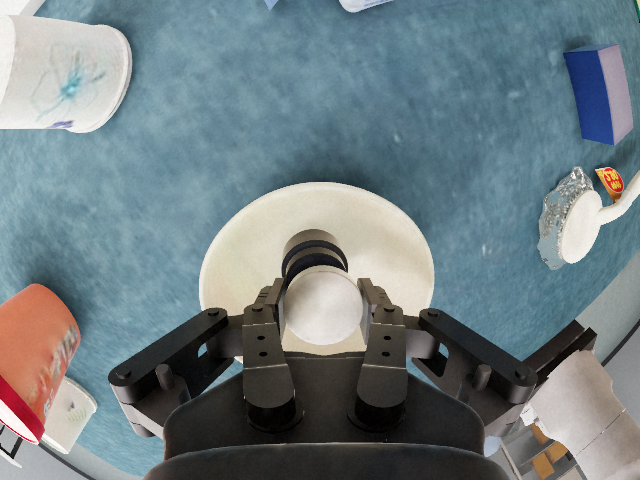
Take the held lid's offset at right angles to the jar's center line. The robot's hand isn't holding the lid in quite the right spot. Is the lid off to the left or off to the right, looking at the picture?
It's off to the right.
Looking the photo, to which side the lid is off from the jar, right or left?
Right
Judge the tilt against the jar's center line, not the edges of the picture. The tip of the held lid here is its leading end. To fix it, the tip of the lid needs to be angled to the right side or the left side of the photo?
It needs to be angled to the left side.
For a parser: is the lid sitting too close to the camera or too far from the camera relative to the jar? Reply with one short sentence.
It is too far from the camera.
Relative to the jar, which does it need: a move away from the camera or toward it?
toward
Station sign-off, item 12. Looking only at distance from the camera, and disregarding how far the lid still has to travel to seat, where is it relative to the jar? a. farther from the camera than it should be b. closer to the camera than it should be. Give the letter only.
a
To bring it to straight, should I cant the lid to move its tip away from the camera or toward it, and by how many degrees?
Tip toward the camera, 16°
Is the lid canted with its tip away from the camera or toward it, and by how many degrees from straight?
Tip away from the camera, 16°
